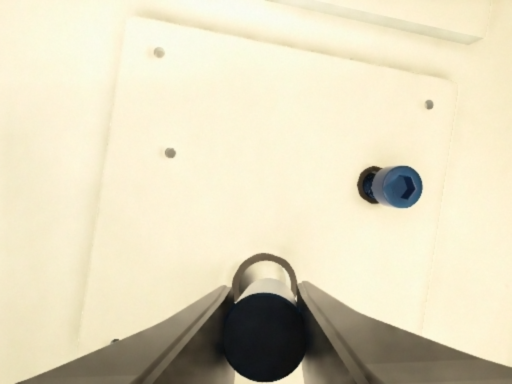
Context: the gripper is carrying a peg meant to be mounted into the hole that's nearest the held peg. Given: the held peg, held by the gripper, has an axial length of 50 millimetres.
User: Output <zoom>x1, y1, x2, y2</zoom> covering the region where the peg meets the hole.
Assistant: <zoom>160, 144, 400, 384</zoom>
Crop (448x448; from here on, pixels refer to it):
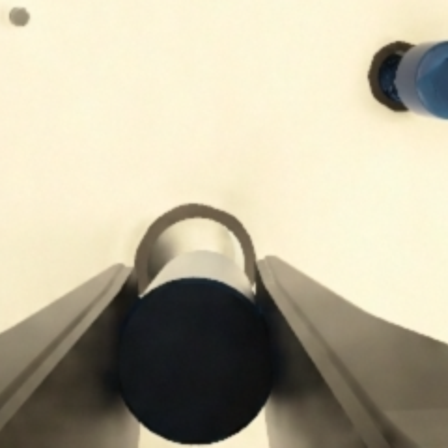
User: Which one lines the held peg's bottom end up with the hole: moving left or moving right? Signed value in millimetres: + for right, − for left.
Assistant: +1.8
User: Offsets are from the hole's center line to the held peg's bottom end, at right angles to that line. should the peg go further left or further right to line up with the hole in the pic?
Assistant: further right
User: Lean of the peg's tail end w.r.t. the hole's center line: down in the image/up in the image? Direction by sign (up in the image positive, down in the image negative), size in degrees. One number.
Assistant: +9
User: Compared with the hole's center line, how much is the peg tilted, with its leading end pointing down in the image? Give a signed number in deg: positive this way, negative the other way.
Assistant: +9
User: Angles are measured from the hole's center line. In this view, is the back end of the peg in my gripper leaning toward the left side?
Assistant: Yes
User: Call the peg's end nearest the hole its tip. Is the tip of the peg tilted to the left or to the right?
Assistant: The tip is tilted to the right.
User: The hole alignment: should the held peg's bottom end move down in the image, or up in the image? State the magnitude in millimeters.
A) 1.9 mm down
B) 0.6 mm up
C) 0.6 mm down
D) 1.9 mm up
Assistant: D
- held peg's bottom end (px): [202, 302]
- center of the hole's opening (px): [196, 267]
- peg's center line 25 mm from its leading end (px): [199, 324]
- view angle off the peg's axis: 6°
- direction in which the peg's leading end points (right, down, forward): [0.04, 0.13, 0.99]
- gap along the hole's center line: 14.6 mm
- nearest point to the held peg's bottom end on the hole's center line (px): [213, 289]
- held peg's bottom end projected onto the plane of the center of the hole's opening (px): [185, 279]
